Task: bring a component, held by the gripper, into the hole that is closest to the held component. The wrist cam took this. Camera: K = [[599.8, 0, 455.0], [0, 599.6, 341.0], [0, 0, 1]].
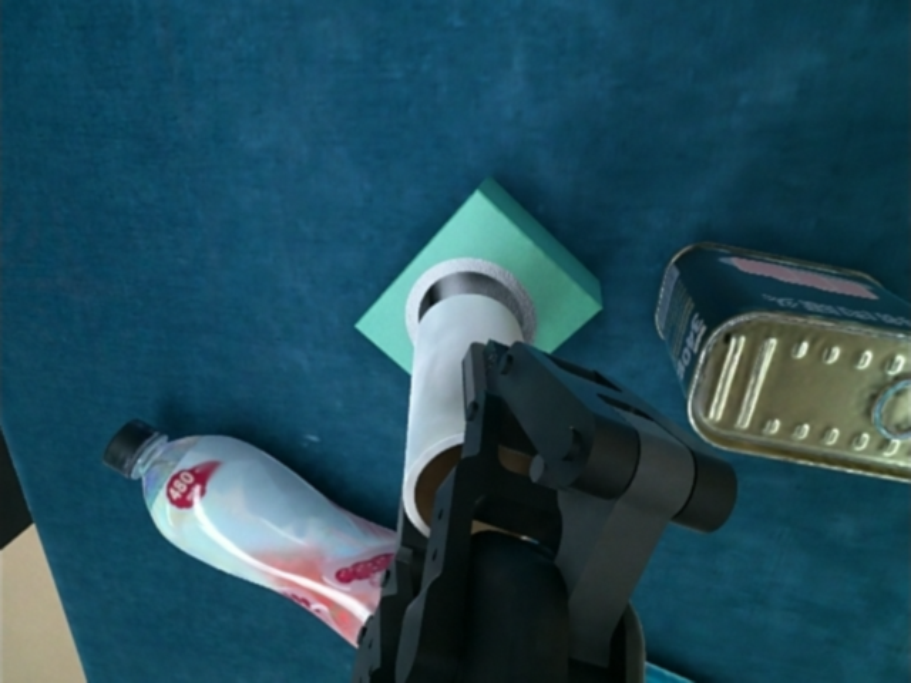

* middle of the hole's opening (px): (470,322)
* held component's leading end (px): (468,343)
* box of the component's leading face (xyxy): [415, 294, 522, 389]
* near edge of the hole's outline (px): (489,275)
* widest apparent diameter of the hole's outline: 107 px
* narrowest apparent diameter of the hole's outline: 97 px
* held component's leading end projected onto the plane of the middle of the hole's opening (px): (474,328)
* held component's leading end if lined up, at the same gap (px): (463,337)

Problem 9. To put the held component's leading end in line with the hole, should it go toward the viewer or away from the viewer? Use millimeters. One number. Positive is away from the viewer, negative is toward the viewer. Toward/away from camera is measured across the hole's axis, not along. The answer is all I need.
-1.8

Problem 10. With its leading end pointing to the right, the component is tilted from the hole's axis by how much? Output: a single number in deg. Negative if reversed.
-12.0

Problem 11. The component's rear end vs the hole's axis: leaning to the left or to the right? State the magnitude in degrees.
right, 12.0 degrees
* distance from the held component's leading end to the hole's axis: 3.5 mm
